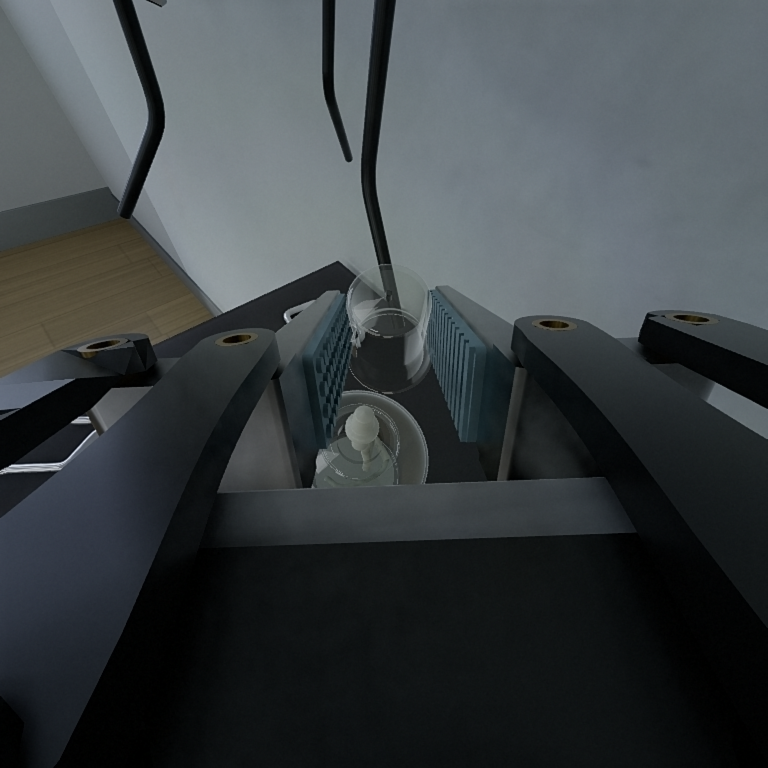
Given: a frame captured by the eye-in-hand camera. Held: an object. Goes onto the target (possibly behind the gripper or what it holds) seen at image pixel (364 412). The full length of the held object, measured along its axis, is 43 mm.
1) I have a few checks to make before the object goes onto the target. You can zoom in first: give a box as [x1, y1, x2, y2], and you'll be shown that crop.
[270, 250, 480, 460]
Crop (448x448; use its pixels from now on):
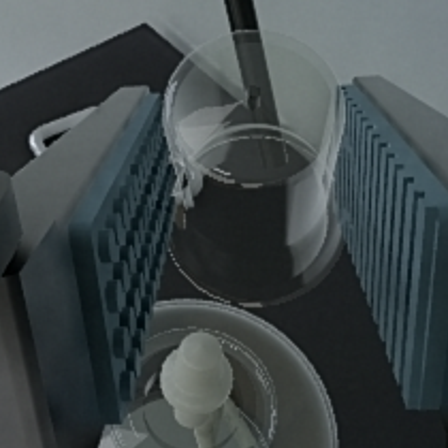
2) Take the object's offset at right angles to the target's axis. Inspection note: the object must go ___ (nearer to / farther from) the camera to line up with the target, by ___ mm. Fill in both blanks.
Nearer to, 10 mm
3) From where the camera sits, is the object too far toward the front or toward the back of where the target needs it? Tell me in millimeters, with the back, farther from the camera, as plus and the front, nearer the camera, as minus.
+10 mm
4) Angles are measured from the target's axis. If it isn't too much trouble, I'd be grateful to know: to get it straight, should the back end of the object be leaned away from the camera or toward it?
Away
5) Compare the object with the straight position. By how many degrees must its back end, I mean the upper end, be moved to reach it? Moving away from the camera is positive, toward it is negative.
+17°
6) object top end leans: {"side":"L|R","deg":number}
{"side":"L","deg":6}
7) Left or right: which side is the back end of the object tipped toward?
Left
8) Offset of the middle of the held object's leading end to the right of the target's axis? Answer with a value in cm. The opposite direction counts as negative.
0.6
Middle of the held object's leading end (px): [255, 219]
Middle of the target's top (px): [201, 347]
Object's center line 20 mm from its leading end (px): [254, 171]
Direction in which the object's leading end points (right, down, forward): [0.03, 0.28, 0.96]
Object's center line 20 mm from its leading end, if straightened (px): [272, 144]
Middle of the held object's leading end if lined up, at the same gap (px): [215, 254]
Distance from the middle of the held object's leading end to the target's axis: 1.1 cm
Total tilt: 17°
